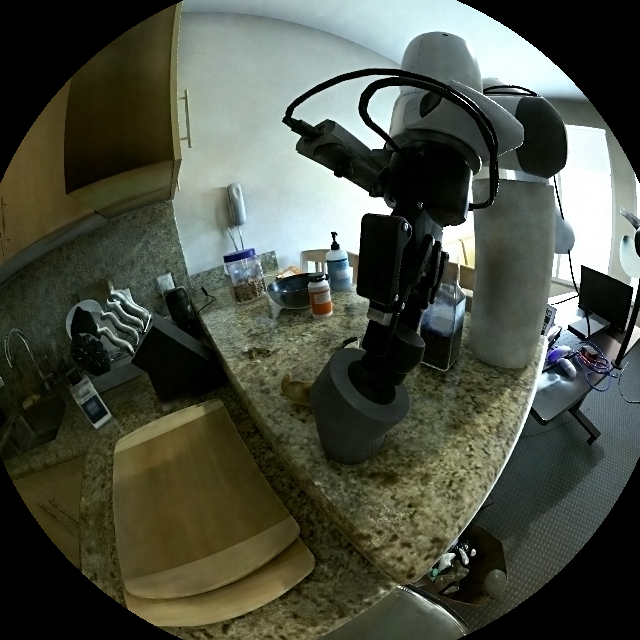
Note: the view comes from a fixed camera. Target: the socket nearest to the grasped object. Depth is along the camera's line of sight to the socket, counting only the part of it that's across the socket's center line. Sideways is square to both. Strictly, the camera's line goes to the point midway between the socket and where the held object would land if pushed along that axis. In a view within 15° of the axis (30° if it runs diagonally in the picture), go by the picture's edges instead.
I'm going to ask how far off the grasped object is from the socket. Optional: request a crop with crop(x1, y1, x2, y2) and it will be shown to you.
crop(330, 320, 440, 430)
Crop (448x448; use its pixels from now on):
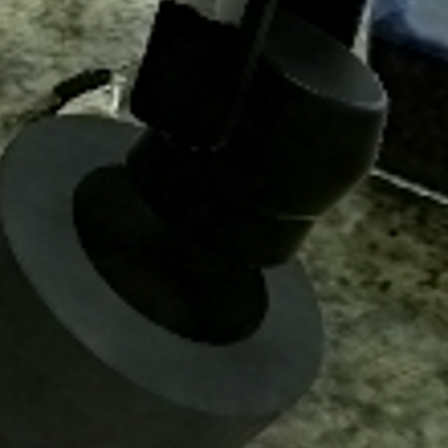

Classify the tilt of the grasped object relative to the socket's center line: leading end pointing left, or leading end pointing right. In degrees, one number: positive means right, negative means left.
6

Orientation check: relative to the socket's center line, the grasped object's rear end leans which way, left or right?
Left

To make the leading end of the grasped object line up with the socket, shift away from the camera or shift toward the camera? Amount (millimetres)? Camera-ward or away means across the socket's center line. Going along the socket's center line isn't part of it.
3 mm toward

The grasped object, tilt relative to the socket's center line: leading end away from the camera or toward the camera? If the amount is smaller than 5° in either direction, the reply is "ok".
ok
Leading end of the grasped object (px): (215, 197)
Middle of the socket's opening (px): (173, 249)
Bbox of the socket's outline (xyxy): [72, 164, 267, 345]
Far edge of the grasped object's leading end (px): (243, 164)
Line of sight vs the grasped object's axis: 62°
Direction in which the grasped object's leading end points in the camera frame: [-0.36, 0.83, 0.41]
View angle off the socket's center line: 57°
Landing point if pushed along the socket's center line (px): (176, 244)
